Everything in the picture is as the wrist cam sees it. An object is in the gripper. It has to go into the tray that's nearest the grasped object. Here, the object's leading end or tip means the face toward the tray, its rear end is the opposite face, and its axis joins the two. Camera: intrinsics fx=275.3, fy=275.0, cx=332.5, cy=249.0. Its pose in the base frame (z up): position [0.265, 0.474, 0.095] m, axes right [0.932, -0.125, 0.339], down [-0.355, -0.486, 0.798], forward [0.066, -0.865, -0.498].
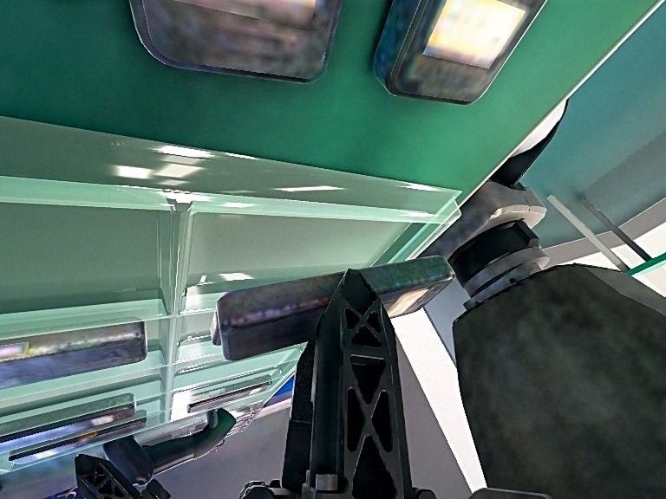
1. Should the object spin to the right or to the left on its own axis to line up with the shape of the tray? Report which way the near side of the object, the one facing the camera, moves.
right

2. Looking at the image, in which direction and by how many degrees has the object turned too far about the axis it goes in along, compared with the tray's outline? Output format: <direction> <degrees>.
counterclockwise 11

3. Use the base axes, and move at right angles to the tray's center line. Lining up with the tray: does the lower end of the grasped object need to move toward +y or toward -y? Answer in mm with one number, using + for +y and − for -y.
-14.6

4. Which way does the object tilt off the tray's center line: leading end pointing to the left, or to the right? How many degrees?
0 degrees

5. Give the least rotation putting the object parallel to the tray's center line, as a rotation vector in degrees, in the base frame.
[1, 0, 0]

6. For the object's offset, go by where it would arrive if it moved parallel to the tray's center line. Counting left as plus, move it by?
3.8 mm

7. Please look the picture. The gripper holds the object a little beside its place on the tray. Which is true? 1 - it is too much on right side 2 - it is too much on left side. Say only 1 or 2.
1

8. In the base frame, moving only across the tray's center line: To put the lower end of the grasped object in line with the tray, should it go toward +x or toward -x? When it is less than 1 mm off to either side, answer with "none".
-x

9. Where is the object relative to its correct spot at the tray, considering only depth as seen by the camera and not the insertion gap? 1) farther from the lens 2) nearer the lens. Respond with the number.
2

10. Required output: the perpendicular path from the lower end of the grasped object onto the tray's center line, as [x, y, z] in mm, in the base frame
[-3.6, -14.6, 0.0]

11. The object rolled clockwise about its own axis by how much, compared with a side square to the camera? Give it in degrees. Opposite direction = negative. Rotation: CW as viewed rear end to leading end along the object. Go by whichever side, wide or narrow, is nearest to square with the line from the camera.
25

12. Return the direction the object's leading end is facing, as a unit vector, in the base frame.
[0.01, -0.01, -1.00]
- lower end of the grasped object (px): (338, 291)
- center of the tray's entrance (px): (321, 265)
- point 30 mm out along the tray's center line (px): (338, 310)
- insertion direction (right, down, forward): [-0.34, -0.80, 0.50]
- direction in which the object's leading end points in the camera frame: [-0.33, -0.79, 0.51]
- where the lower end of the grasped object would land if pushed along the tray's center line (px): (322, 252)
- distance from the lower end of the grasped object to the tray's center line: 15.0 mm
